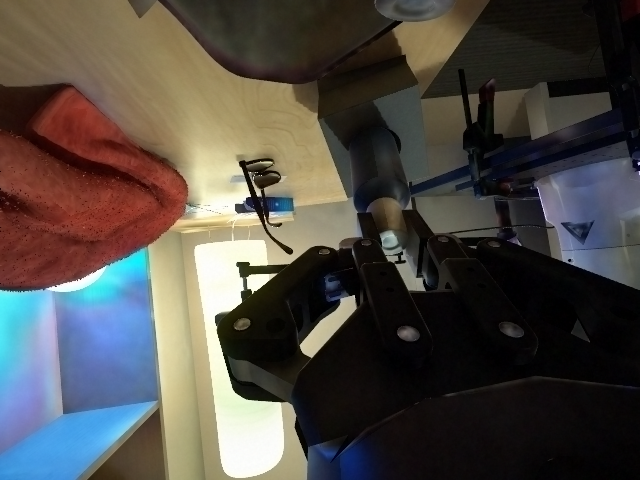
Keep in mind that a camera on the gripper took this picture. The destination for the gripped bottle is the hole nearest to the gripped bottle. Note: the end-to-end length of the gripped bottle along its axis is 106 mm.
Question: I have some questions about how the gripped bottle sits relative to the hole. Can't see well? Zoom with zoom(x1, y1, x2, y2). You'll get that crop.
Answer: zoom(280, 70, 510, 300)
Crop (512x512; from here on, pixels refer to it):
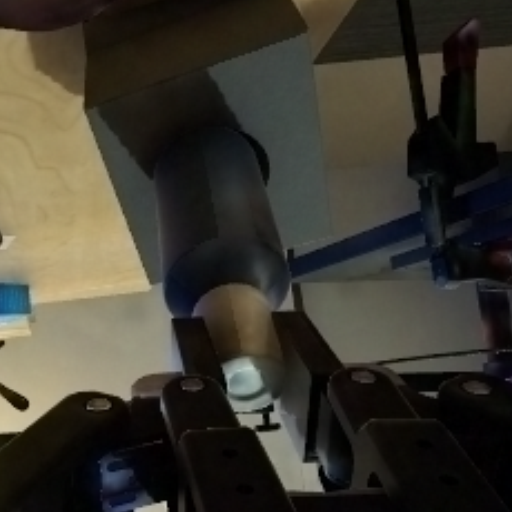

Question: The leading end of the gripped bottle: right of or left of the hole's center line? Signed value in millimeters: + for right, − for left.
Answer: -2.9

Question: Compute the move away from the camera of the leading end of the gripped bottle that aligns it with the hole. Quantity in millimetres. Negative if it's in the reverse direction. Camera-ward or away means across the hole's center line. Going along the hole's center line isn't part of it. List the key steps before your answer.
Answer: Leading end at (204,171), hole at (214,179)
Gap along the axis ≈ 3.0 mm
Pushed straight in, it lands at (203,167)
Its miss has a component of 14.6 px toward the camera
Scale that way ≈ 2.49 px/mm
Offset = 14.6 / 2.49 = 5.9 mm
Final answer: 5.9

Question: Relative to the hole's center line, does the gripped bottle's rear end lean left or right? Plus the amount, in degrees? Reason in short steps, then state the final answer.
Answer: Leading end at (204,171)
50 mm back along its center line: (222,253)
If it were straight, that would be at (220,256)
The difference has a component of 2.6 px right
At about 3.43 px/mm, that's 2.6 / 3.43 = 0.8 mm
Its rear end leans asin(0.8 / 50) = 1° that way, so its leading end points left
Final answer: right, 1 degree

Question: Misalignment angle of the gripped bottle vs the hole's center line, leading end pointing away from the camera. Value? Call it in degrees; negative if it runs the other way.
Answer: 1

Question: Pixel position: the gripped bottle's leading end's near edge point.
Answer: (194,125)

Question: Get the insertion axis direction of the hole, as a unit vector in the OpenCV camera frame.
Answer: [0.02, -0.72, 0.69]

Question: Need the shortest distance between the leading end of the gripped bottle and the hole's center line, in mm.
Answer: 6.5 mm
